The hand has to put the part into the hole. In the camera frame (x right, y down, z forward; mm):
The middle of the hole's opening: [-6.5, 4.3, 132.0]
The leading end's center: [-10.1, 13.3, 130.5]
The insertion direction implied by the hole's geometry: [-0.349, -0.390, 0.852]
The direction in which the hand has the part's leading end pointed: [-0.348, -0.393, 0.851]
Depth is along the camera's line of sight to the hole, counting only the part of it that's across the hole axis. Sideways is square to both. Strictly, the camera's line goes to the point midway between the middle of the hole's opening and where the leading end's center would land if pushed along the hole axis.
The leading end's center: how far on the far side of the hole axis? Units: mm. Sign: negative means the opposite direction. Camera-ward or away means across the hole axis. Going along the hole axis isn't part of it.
4.3
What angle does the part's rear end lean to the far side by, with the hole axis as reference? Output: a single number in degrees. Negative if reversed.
0
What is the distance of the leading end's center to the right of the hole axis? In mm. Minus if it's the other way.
-8.0
